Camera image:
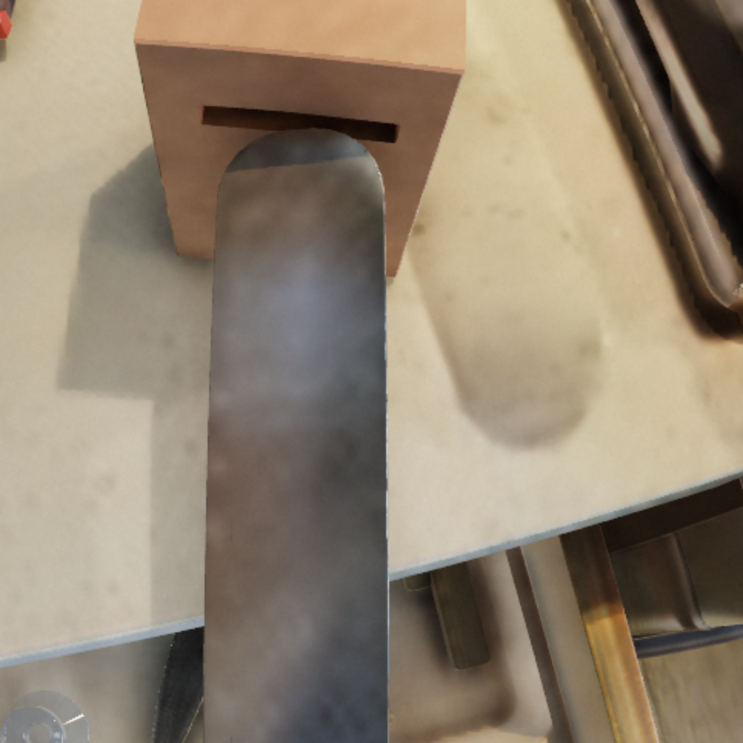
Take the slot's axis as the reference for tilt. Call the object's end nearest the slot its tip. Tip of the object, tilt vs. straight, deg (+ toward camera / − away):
8°
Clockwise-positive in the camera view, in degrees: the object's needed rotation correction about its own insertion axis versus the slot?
14°
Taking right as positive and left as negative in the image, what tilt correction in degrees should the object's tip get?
6°
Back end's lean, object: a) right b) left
a
